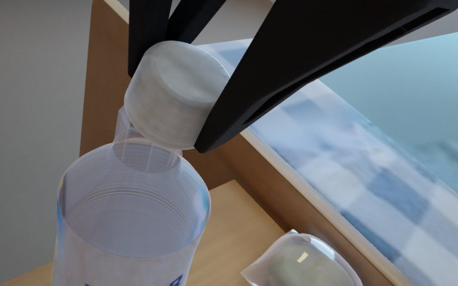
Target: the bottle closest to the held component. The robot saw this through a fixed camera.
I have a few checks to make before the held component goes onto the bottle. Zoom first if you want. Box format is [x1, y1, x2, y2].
[60, 10, 250, 200]
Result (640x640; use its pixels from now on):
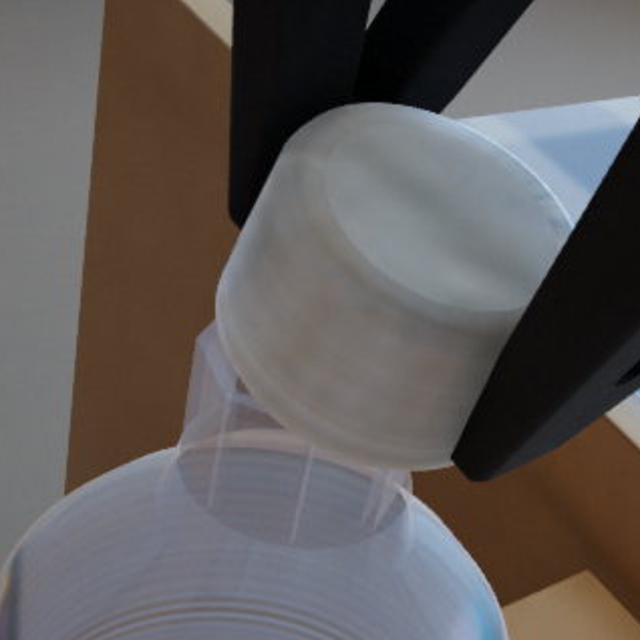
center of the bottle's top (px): [317, 357]
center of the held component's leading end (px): [363, 355]
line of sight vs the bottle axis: 53°
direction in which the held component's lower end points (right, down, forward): [-0.46, 0.57, 0.68]

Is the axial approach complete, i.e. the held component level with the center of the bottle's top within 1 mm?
no
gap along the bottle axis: 9 mm
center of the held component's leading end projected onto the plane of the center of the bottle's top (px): [346, 423]
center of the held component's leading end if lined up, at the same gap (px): [332, 289]

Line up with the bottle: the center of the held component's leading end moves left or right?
left

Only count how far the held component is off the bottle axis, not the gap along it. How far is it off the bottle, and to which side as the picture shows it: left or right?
4 mm to the right

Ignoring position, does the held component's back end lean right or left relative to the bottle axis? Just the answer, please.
right

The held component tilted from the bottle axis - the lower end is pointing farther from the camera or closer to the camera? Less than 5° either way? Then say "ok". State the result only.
farther

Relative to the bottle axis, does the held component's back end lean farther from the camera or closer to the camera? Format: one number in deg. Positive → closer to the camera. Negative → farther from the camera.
9

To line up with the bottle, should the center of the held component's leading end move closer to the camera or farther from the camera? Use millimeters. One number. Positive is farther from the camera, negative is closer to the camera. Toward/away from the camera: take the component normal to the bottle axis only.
9

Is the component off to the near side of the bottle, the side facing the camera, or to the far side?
near
